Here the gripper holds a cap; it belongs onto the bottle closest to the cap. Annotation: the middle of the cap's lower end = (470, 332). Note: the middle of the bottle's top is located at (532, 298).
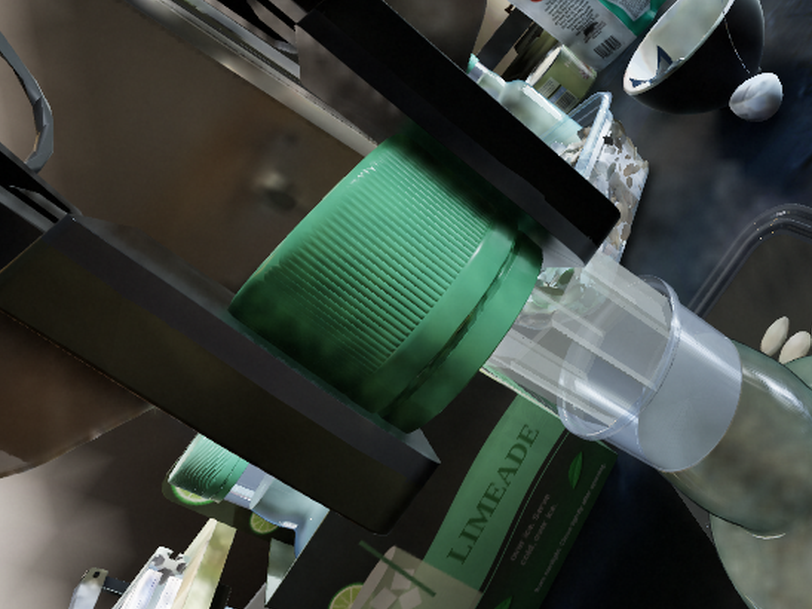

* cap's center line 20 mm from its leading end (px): (324, 222)
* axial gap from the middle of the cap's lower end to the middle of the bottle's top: 7.3 mm
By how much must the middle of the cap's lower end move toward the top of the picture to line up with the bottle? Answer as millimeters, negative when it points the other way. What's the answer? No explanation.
7.3
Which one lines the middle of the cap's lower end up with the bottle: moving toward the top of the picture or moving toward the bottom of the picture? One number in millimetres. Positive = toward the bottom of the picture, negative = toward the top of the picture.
-7.3
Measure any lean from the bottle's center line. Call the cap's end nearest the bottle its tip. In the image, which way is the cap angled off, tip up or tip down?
Tip down
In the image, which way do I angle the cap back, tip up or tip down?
Tip up
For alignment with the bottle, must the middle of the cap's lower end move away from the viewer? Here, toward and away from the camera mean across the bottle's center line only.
yes
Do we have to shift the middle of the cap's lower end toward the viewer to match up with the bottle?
no
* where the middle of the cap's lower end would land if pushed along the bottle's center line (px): (520, 362)
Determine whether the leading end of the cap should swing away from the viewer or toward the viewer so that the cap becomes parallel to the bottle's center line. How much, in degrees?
away, 5 degrees
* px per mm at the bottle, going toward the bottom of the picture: 7.7
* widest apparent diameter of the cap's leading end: 235 px
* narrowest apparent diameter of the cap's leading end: 54 px
